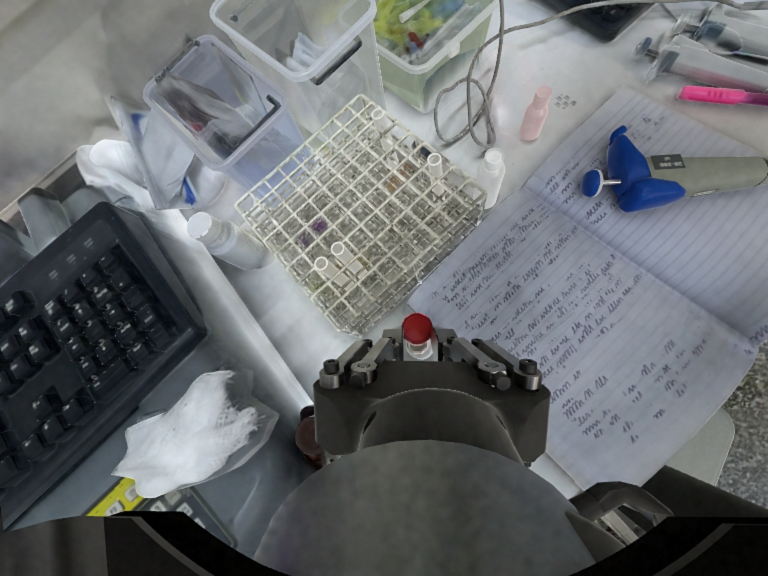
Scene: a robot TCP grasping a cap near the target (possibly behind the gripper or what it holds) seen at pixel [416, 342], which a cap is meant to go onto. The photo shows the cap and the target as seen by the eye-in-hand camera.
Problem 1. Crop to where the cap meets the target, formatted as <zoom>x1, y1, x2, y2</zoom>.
<zoom>380, 280, 480, 380</zoom>
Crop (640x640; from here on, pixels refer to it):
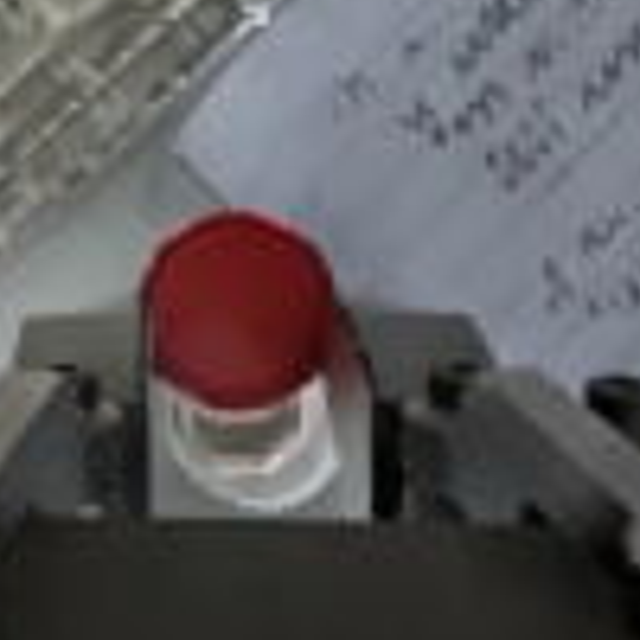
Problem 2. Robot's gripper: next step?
Tilt the cap's tail end 6 deg to the left, pivoting on its leading end. Move the cap 2 mm to the left and 7 mm toward the bottom of the picture. Then guide it straight on.
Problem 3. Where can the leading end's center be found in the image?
[234, 323]
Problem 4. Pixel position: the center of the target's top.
[235, 400]
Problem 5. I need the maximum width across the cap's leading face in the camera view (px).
196
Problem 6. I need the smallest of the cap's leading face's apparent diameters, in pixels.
191
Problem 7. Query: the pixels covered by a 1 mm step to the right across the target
7.9
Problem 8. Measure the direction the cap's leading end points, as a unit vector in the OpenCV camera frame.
[0.08, 0.26, 0.96]
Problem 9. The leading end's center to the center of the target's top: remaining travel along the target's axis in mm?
Can't tell exactly when looking along the axis: probably 11 to 37 mm. A look from the side would help.
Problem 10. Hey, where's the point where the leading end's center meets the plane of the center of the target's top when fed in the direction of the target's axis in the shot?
[248, 341]
